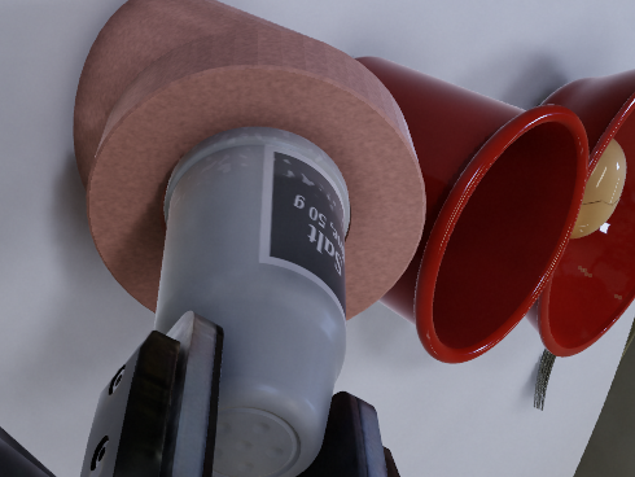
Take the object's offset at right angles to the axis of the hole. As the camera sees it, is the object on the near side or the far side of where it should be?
the near side
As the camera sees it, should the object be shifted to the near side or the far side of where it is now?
the far side
